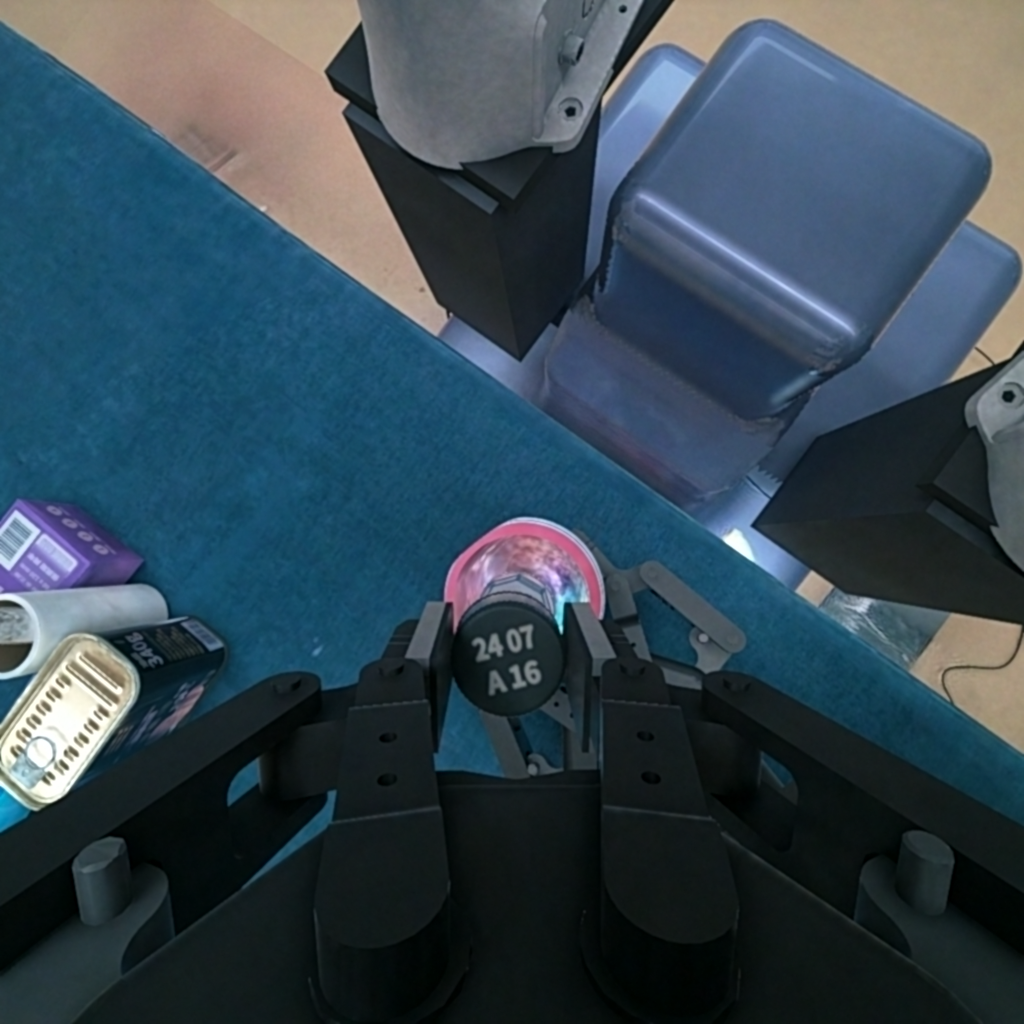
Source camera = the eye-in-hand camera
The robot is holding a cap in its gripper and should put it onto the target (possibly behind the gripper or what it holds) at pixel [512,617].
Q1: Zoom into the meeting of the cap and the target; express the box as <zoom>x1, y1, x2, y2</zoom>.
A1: <zoom>450, 530, 630, 710</zoom>
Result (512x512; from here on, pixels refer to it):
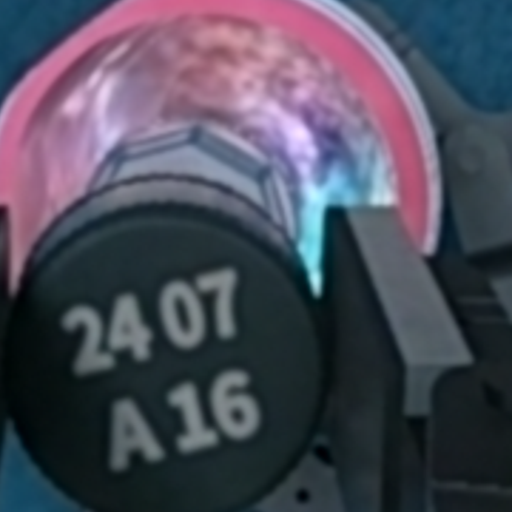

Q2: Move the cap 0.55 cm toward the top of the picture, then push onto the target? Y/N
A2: No. Tilt the cap's rear end 6° left and 3° toward the top of the picture, pivoting on its leading end. Then make that move, and guide it straight on.

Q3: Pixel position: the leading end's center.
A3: [164, 323]

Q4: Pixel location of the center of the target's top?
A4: [176, 247]

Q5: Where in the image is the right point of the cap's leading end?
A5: [317, 321]

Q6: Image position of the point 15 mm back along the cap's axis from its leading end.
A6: [166, 360]

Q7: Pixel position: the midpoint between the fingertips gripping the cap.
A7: [166, 326]

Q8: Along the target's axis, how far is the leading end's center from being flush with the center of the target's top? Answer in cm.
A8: Can't tell exactly from nearly end-on: roughly 1.30 to 3.10 cm. A side view would help.

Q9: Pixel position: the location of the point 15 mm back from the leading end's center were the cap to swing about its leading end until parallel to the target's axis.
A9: [149, 353]

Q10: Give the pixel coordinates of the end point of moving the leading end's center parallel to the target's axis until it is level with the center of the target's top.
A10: [176, 297]
